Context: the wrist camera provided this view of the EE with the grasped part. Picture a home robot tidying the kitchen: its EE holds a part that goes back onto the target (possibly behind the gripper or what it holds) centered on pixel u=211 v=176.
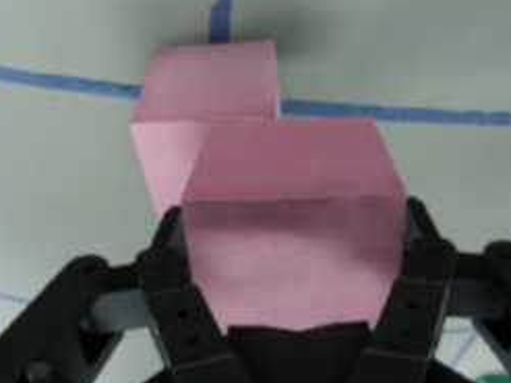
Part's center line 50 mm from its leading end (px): [295, 268]
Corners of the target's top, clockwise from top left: [127, 122], [275, 115], [286, 219], [159, 223]
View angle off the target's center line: 44.0°
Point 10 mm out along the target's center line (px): [208, 192]
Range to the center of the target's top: 21.8 cm
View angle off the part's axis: 28.6°
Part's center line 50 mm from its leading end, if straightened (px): [298, 298]
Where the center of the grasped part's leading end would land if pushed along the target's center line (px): [291, 158]
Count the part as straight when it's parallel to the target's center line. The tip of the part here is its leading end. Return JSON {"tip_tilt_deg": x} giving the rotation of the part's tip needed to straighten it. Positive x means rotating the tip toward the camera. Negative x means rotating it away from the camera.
{"tip_tilt_deg": 16.3}
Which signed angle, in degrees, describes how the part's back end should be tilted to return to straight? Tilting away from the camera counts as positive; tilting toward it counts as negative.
+16.3°
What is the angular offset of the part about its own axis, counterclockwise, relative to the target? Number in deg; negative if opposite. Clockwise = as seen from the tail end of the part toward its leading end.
-2.3
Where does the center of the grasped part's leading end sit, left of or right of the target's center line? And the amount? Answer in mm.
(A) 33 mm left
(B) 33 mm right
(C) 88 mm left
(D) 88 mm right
B
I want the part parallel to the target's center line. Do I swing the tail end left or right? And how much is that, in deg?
Right, 2.3°
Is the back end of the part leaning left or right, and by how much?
Left, 2.3°
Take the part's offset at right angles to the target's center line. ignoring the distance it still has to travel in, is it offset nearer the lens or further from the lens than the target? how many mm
nearer the lens, 12 mm
